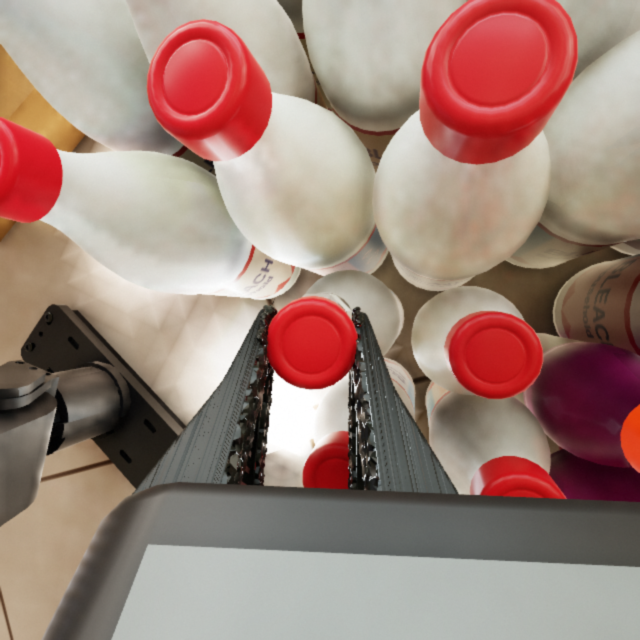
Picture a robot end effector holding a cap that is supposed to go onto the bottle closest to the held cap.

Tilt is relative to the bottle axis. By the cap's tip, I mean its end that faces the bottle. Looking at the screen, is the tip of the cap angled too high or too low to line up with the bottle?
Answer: Too high
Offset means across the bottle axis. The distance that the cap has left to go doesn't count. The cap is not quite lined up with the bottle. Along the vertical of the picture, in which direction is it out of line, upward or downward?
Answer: Downward
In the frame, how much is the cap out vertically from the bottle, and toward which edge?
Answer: 5 mm, toward the bottom edge
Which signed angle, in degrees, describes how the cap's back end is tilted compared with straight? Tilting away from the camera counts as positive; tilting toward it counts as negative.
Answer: -13°
